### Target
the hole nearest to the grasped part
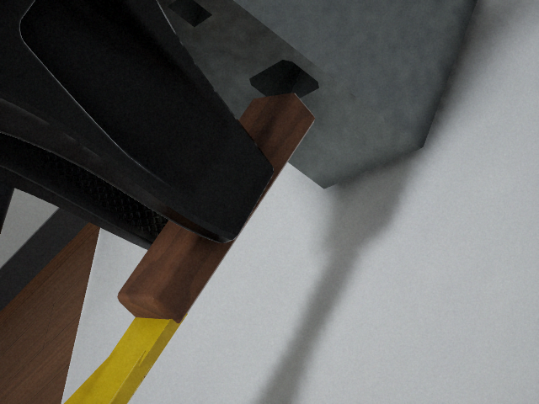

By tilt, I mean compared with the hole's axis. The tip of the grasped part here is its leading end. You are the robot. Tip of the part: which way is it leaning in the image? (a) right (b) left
a
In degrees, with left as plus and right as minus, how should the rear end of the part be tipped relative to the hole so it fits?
-9°
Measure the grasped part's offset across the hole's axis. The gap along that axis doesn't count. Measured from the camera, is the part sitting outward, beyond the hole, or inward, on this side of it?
Inward
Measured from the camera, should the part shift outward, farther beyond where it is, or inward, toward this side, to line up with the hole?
Outward
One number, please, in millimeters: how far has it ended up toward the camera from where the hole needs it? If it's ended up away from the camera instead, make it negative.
+1.5 mm
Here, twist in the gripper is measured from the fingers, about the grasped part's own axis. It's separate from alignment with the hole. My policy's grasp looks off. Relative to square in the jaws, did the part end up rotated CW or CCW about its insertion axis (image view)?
CW
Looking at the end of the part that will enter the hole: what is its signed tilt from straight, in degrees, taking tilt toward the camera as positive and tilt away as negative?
4°
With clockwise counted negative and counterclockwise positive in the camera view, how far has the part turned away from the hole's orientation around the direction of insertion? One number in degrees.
-10°
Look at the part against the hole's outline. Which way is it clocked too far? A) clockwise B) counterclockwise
A
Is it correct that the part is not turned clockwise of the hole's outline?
No
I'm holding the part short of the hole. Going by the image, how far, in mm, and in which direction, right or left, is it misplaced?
2.8 mm, right
